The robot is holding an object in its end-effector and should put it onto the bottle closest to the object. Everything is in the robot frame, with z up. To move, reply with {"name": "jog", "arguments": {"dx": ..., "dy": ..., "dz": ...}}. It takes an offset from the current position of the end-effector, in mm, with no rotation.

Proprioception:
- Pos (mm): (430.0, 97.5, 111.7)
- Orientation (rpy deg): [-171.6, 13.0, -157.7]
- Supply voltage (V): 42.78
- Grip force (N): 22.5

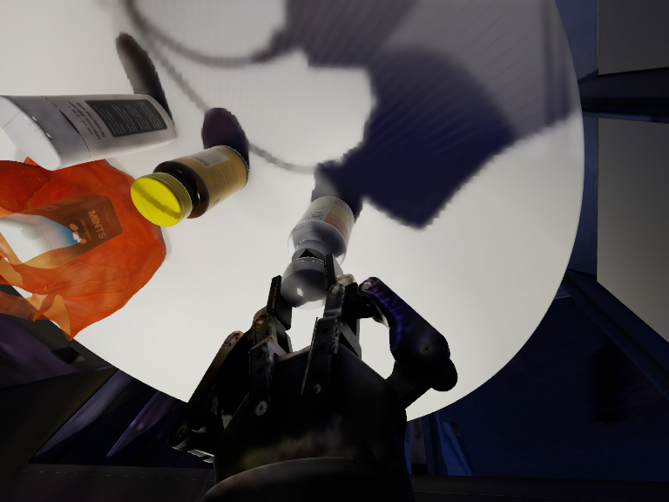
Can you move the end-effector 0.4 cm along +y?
{"name": "jog", "arguments": {"dx": 0.0, "dy": 4.0, "dz": 0.0}}
